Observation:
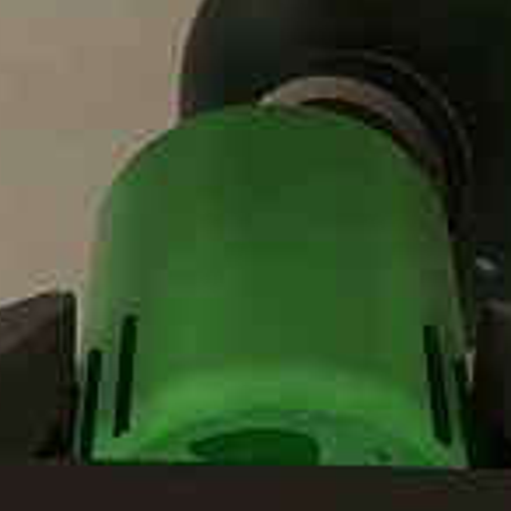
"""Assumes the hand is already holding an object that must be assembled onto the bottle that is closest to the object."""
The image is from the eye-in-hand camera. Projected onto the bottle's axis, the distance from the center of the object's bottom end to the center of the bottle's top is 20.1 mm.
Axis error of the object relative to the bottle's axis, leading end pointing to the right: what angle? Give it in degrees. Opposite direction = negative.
-20
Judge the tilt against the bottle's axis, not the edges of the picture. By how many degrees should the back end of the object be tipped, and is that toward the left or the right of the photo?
20°, toward the left.
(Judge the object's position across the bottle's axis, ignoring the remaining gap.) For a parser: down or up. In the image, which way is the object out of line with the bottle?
down
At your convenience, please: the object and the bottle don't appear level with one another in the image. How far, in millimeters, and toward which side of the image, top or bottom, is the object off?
Toward the bottom, 0.8 mm
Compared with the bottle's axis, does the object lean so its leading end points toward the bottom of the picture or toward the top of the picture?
Up
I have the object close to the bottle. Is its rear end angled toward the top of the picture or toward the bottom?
Bottom
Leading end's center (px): [270, 253]
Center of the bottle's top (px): [332, 189]
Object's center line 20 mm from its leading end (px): [272, 376]
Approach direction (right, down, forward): [0.35, -0.31, 0.89]
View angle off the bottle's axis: 26 deg
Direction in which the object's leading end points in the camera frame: [-0.01, -0.57, 0.82]
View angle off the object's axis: 35 deg
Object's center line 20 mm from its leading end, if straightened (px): [196, 321]
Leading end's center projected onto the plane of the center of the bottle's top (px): [334, 196]
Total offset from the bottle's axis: 0.8 mm
